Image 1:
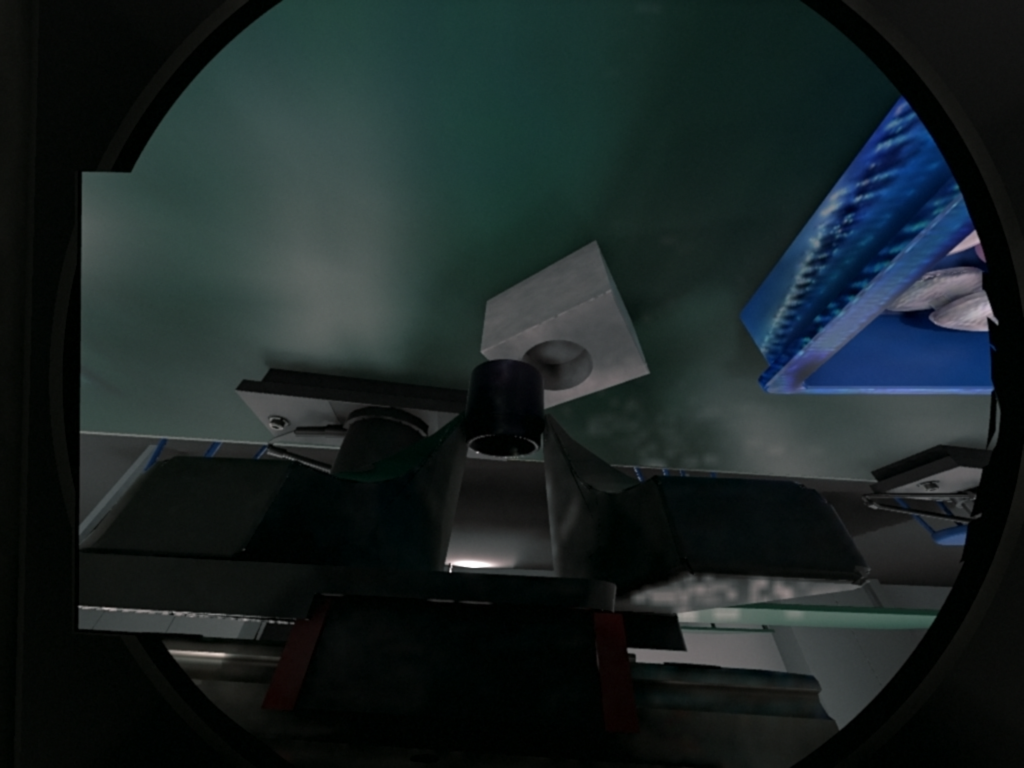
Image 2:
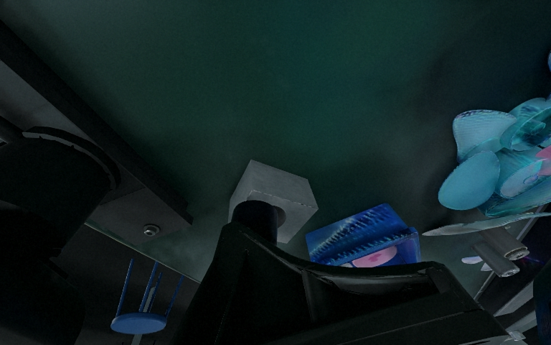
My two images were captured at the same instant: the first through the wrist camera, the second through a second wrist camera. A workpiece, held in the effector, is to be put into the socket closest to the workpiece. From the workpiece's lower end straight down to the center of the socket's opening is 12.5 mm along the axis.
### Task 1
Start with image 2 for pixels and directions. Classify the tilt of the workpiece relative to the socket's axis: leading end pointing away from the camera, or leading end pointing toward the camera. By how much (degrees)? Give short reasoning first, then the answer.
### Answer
Leading end at (255, 213)
10 mm back along its center line: (254, 224)
If it were straight, that would be at (256, 223)
The difference has a component of 0.6 px away from the camera
At about 0.78 px/mm, that's 0.6 / 0.78 = 0.8 mm
Its back end leans asin(0.8 / 10) = 5° that way, so its leading end points toward the camera
So: Toward, 5°
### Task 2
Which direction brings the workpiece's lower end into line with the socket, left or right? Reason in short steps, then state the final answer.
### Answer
Leading end at (255, 213), socket at (266, 219)
Gap along the axis ≈ 12.5 mm
Pushed straight in, it lands at (255, 202)
Its miss has a component of 9.8 px left
Scale that way ≈ 1.08 px/mm
Offset = 9.8 / 1.08 = 9.1 mm
So: Right
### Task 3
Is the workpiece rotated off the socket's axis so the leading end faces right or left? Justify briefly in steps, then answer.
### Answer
Leading end at (255, 213)
10 mm back along its center line: (254, 224)
If it were straight, that would be at (256, 223)
The difference has a component of 1.9 px left
At about 1.27 px/mm, that's 1.9 / 1.27 = 1.5 mm
Its back end leans asin(1.5 / 10) = 9° that way, so its leading end points right
So: Right
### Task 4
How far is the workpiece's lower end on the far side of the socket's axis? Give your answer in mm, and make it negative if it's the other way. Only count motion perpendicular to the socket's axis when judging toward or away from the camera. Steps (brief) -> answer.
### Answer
Image 2: leading end at (255, 213), socket at (266, 219)
Image 1: leading end at (507, 379), socket at (556, 367)
Let g be the gap along the axis, d the offset away from image 2's camera, and s the offset to the right in image 2
s ≈ -9.1 mm
In image 2 it looks -5.6 mm out along the axis: 0.79 g + 0.61 d + 0.02 s = -5.6
In image 1 it looks -25.2 mm across the axis (right is positive): 0.78 d + 0.63 s = -25.2
Solving: g = 12.4 mm, d = -25.0 mm
So: -25.0
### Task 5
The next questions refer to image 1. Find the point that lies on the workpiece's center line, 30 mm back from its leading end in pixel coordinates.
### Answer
(504, 434)
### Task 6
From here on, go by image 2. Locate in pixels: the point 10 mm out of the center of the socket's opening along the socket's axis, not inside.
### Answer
(267, 228)
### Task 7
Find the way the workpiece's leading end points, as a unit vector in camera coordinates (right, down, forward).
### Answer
[0.04, -0.68, 0.73]
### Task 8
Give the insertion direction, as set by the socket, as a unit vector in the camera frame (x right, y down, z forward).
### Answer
[-0.12, -0.62, 0.78]
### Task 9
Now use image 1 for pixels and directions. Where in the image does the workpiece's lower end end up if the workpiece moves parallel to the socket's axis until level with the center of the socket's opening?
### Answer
(507, 361)
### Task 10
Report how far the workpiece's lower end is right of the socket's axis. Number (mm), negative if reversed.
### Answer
-25.9
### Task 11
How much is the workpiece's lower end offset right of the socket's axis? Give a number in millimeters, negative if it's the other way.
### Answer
-25.9
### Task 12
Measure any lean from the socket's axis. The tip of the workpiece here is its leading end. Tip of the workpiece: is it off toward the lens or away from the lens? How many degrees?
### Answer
Toward the lens, 10°
